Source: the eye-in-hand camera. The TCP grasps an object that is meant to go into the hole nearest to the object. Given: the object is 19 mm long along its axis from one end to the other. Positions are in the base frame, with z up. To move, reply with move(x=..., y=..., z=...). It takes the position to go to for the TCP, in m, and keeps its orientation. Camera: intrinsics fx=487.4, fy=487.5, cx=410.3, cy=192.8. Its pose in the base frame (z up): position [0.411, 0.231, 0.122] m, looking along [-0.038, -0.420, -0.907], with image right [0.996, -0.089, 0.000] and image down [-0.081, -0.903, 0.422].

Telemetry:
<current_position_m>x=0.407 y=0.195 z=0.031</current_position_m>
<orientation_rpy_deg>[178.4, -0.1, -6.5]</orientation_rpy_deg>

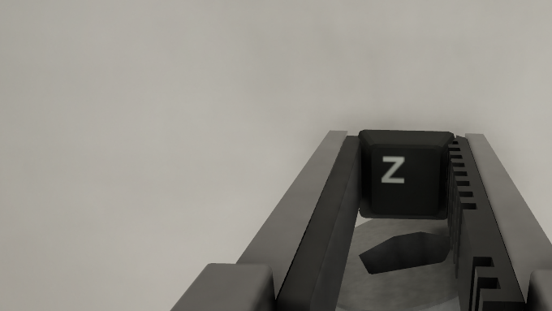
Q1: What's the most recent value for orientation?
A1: [178.4, -0.1, -6.5]

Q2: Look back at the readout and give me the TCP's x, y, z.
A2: x=0.407 y=0.195 z=0.031
